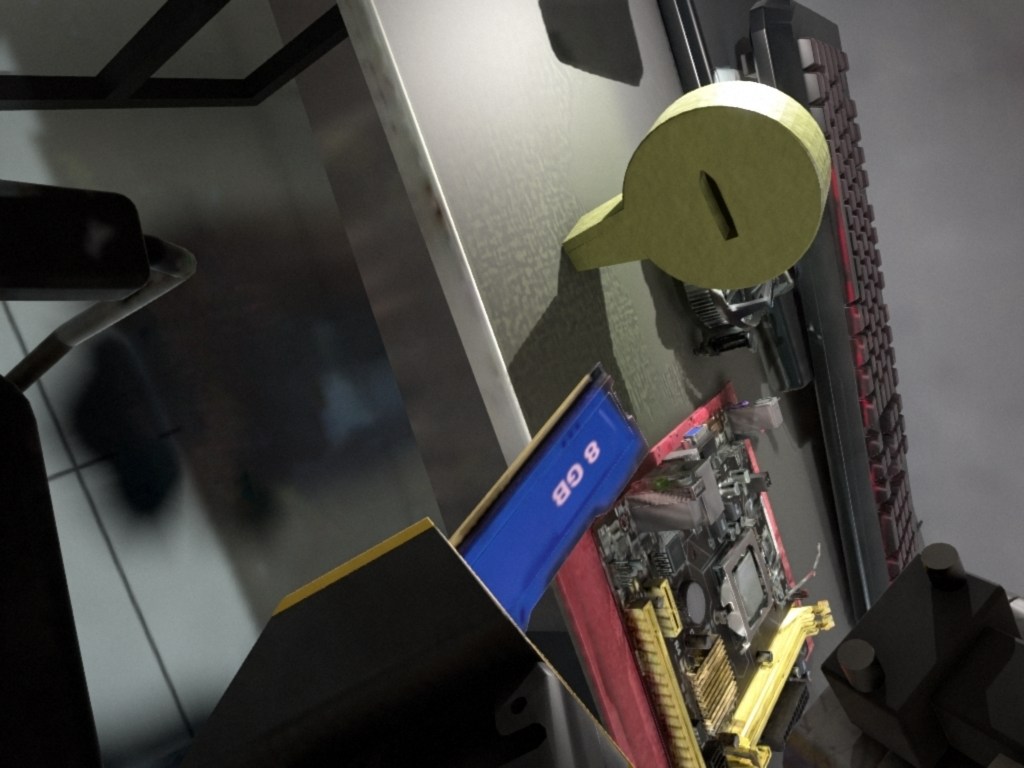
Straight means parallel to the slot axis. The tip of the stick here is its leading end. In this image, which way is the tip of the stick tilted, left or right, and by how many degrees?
Right, 9 degrees
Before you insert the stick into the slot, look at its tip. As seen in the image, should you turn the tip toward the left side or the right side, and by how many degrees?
The left side, 9 degrees
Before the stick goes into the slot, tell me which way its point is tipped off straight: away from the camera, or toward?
Toward
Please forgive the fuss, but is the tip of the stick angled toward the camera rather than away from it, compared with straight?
Yes
